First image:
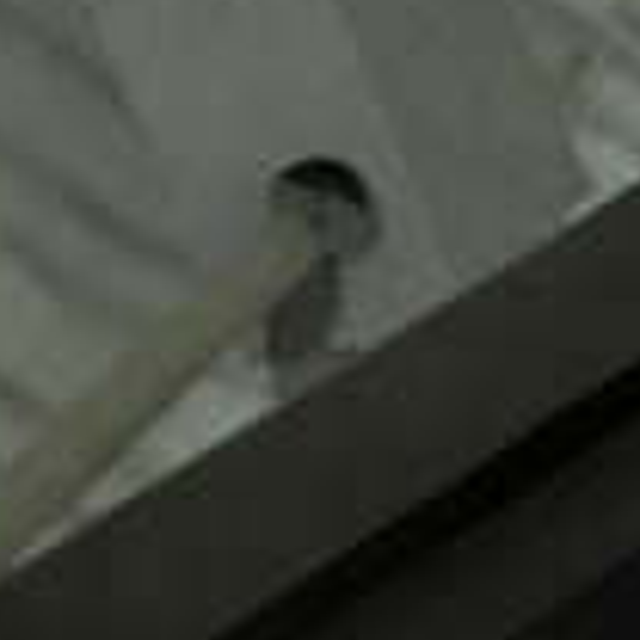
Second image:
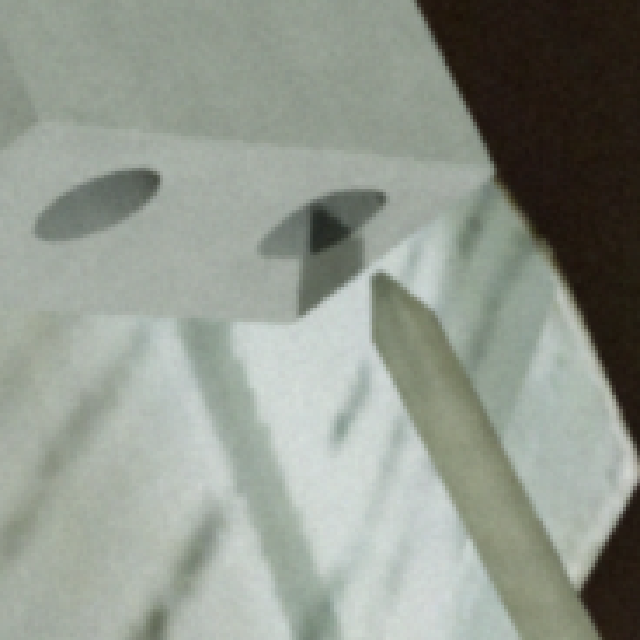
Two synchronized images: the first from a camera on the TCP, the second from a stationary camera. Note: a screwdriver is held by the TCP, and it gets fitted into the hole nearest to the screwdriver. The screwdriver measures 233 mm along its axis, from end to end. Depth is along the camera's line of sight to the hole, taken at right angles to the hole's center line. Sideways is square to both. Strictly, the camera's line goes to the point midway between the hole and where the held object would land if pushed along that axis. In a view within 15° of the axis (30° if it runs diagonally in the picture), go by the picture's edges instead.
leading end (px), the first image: (318, 216)
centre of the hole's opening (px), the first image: (324, 213)
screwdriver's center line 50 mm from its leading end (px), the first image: (57, 469)
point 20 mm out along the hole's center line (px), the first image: (227, 300)
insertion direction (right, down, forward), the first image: [0.56, -0.38, 0.74]
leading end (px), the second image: (376, 273)
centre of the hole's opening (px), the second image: (321, 224)
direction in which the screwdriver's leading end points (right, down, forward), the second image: [-0.40, -0.84, 0.37]
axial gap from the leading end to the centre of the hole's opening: 7.2 mm
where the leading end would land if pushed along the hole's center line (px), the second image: (341, 198)
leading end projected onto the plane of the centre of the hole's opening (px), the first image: (352, 186)

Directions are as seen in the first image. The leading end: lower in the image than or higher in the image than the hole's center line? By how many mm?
higher, 0.1 mm

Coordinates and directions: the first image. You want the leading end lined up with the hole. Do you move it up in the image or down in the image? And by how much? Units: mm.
down, 0.1 mm

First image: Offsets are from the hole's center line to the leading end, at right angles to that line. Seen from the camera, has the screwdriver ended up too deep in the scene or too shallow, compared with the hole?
Too shallow

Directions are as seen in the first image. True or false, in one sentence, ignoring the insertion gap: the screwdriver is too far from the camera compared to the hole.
False, it is not too far from the camera.
